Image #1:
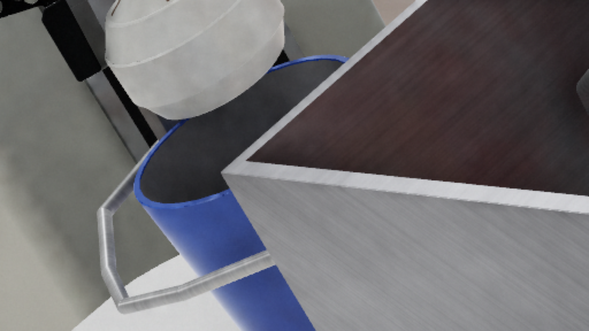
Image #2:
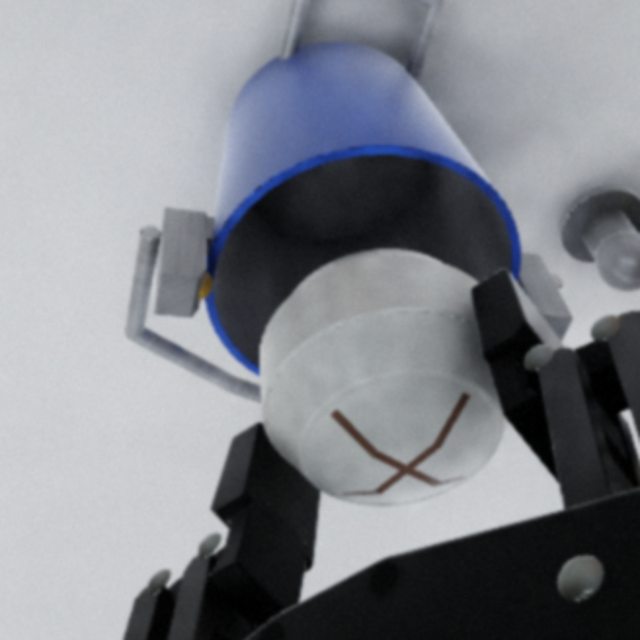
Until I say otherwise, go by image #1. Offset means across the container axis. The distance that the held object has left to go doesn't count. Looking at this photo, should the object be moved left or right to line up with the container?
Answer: It should be moved left.
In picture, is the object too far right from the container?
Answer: Yes
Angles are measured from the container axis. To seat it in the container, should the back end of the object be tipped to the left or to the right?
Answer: right
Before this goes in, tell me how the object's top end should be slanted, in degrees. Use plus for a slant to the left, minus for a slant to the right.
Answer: -2°
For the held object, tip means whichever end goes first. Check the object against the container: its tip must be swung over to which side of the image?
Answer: Left
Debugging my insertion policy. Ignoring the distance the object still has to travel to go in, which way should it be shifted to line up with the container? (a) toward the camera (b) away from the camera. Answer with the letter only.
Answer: a
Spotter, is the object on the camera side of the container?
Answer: No
